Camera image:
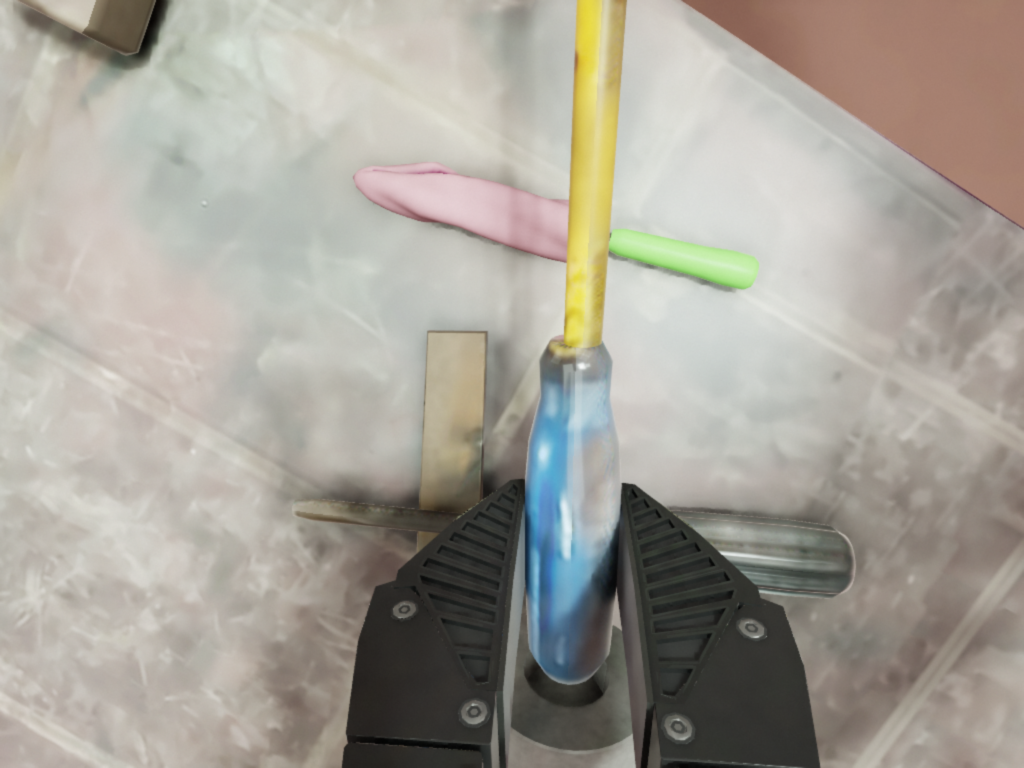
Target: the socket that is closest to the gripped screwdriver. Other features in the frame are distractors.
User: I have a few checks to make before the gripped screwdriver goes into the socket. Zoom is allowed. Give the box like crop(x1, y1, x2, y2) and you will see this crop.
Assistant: crop(310, 348, 730, 768)
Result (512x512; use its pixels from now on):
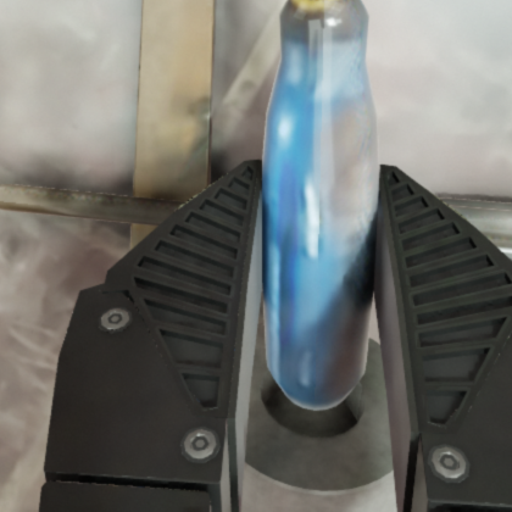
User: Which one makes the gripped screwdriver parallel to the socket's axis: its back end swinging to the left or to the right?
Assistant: right
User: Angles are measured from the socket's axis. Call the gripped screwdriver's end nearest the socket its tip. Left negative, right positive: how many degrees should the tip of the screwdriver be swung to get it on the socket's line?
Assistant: -4°
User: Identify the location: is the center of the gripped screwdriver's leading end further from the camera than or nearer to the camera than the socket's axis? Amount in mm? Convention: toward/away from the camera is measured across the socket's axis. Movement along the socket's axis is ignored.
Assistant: 3.2 mm nearer
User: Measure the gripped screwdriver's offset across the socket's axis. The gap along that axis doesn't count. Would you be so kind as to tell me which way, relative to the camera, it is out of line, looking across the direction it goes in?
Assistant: Toward the camera
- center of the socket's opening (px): (312, 392)
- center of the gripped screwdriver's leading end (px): (314, 387)
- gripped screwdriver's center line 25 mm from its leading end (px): (317, 301)
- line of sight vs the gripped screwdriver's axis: 44 degrees
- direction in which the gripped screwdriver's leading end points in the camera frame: [0.01, 0.93, 0.36]
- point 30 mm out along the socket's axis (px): (325, 293)
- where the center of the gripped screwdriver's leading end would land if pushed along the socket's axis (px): (312, 403)
